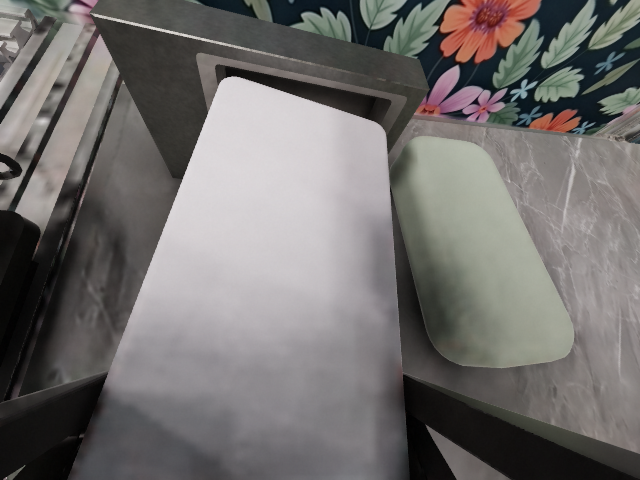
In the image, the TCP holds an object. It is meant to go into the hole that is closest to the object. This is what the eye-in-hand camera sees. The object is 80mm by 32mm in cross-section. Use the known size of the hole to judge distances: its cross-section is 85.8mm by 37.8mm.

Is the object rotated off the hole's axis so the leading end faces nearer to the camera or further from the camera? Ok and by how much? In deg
1° nearer
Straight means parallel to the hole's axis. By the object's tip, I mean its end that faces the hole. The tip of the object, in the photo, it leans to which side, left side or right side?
right
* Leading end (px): (304, 126)
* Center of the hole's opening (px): (304, 117)
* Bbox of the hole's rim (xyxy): [214, 63, 393, 154]
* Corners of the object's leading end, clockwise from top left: (231, 72), (380, 122), (354, 163), (233, 129)
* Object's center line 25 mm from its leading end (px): (299, 162)
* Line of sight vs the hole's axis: 38°
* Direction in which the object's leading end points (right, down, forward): [0.07, -0.91, 0.42]
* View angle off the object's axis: 40°
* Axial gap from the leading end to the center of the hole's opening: 6.5 mm
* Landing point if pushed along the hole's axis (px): (304, 117)
